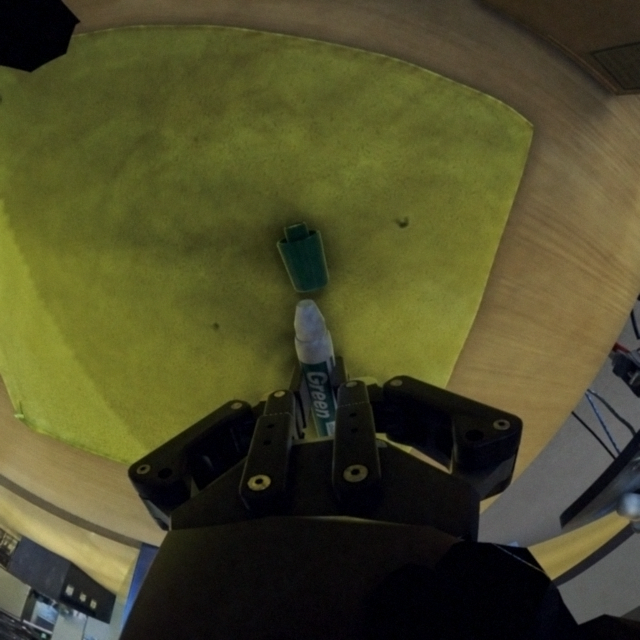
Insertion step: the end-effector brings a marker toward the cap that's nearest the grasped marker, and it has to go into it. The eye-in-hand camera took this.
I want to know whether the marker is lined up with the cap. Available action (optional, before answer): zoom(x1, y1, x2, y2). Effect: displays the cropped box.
zoom(240, 260, 390, 410)
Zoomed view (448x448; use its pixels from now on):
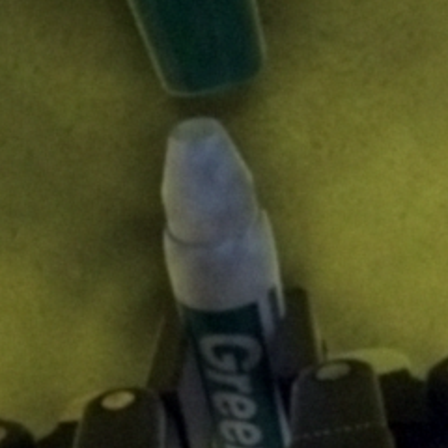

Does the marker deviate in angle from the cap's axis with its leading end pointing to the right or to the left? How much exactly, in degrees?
5° right

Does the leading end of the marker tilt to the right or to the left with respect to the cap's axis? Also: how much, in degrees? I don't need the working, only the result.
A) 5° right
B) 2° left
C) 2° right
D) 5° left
A

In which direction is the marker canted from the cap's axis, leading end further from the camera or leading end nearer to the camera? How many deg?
2° nearer

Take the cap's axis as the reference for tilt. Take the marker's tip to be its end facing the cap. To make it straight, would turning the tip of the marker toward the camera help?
No
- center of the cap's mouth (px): x=215, y=73
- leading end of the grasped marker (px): x=195, y=129
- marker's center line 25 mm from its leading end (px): x=222, y=264
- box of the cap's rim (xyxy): [168, 52, 262, 95]
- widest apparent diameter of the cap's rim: 97 px
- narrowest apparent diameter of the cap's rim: 33 px
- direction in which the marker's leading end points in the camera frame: [-0.16, -0.86, -0.48]
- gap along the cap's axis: 0.0072 m
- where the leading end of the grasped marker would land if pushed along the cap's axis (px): x=182, y=86
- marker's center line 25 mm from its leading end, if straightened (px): x=237, y=263
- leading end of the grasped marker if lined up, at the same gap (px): x=227, y=115
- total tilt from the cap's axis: 6°
